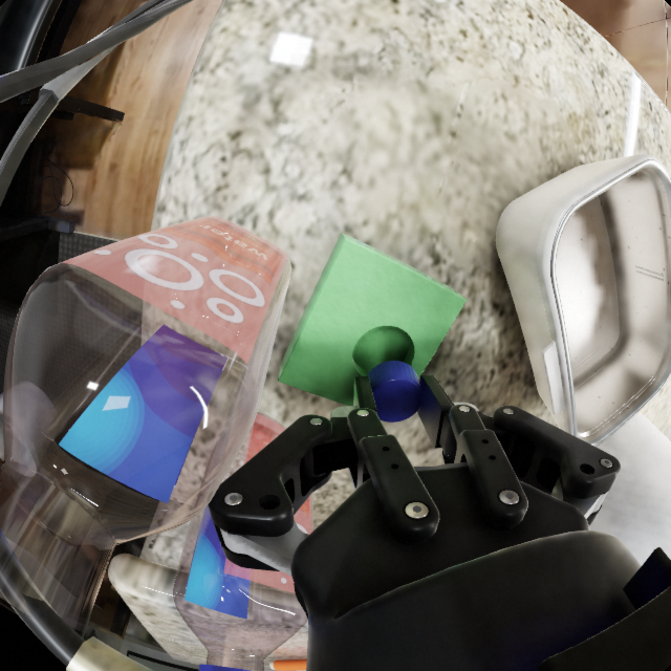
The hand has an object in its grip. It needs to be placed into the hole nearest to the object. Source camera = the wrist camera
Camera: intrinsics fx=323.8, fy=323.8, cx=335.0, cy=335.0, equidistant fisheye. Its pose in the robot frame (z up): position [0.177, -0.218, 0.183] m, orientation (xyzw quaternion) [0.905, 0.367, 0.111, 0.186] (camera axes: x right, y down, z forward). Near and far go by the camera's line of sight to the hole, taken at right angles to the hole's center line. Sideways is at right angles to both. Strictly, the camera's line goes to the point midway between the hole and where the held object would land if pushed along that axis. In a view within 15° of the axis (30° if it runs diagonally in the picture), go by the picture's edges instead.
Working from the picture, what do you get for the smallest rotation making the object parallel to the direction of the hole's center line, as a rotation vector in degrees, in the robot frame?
[-3, 2, 0]
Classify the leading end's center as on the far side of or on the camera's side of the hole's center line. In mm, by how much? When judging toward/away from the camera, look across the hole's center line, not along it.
Far side, 18 mm
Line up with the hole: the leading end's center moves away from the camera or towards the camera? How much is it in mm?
Towards, 18 mm
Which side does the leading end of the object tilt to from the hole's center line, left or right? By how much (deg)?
Right, 4°
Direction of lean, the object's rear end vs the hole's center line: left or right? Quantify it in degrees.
Left, 4°
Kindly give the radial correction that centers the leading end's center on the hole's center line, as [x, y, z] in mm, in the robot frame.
[-15.5, 8.7, 0.0]
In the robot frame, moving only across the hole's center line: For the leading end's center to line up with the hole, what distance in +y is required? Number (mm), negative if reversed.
9
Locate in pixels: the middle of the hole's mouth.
(384, 355)
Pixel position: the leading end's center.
(391, 384)
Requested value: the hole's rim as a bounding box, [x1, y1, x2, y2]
[352, 325, 414, 381]
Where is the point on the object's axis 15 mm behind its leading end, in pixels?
(395, 400)
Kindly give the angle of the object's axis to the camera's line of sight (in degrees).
35°
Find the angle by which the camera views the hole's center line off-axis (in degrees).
31°
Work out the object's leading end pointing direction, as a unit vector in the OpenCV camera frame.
[0.01, -0.43, 0.90]
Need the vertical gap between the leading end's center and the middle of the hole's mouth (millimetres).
3 mm
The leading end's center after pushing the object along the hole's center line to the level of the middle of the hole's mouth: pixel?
(390, 381)
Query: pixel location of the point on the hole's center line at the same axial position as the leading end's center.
(385, 358)
